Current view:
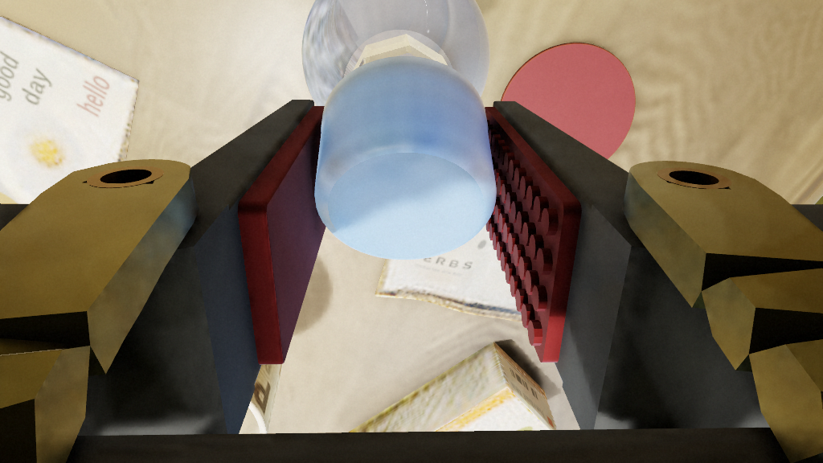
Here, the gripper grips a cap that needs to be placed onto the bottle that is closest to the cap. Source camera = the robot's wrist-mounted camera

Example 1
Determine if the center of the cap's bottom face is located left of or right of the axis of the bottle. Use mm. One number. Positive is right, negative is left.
+0.2
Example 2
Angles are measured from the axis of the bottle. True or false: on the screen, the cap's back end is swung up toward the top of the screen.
False
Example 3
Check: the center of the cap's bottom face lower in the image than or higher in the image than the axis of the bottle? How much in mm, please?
higher, 0.3 mm
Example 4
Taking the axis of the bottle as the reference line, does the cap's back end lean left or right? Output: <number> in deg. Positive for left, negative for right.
+1
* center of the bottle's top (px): [401, 107]
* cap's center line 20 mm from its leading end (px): [405, 200]
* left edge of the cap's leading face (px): [323, 125]
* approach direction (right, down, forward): [-0.04, -0.47, 0.88]
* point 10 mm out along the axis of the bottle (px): [402, 120]
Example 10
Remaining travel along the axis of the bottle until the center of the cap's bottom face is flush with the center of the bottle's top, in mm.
Hard to tell when looking along the axis: about 13 to 26 mm. A look from the side would help.
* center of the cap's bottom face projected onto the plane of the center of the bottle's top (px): [402, 106]
